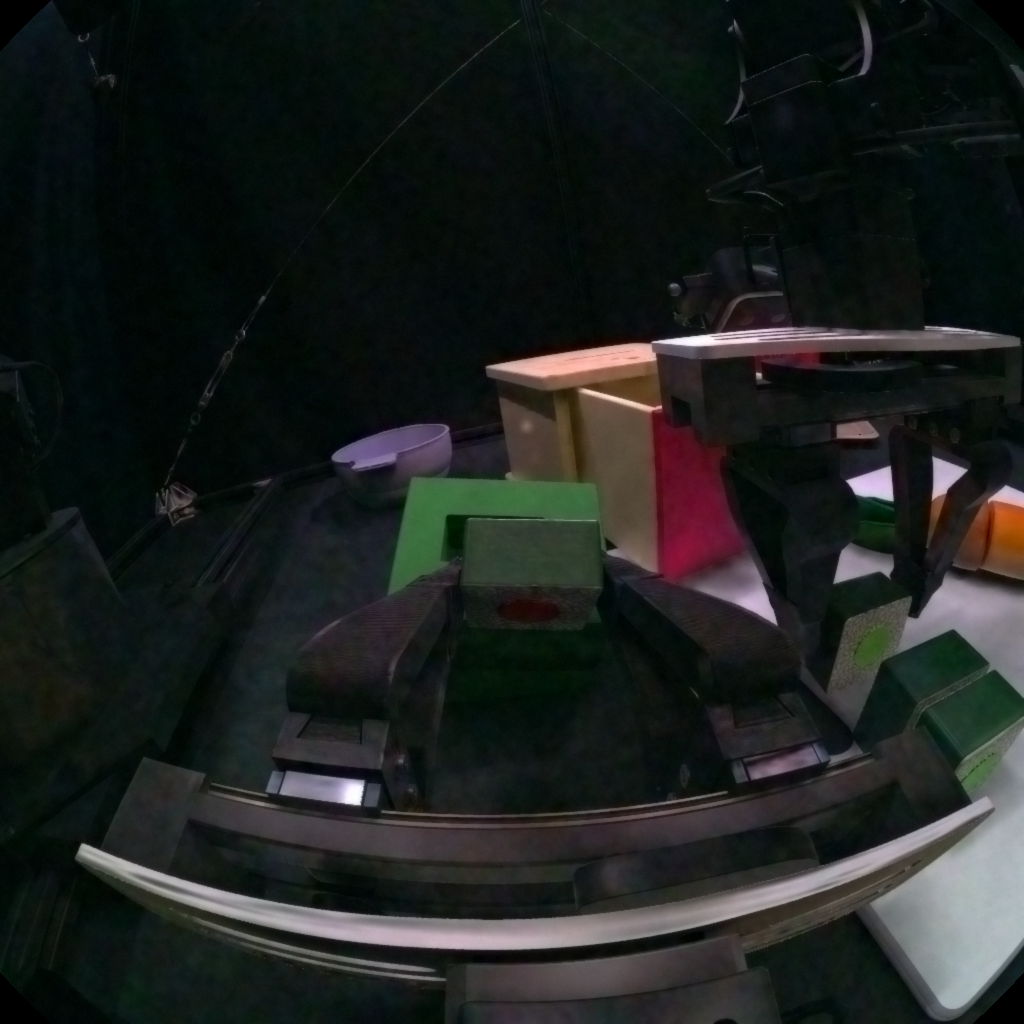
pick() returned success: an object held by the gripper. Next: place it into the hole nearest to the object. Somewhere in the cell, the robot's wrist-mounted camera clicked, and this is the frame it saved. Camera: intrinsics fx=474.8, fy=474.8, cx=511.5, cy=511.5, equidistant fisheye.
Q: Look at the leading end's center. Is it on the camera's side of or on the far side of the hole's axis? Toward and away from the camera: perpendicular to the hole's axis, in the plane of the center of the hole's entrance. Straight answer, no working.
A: camera's side
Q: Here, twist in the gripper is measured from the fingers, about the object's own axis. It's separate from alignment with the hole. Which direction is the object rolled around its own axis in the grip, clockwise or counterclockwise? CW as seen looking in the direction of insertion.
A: clockwise
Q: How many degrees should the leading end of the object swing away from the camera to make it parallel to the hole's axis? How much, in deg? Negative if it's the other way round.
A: -10.7
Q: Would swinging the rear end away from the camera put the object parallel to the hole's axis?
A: yes
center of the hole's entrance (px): (495, 539)
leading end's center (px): (525, 599)
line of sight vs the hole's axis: 37.9°
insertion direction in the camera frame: [-0.04, 0.66, 0.75]
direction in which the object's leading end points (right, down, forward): [-0.01, 0.51, 0.86]
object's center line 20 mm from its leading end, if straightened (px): (530, 565)
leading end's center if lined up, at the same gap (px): (495, 533)
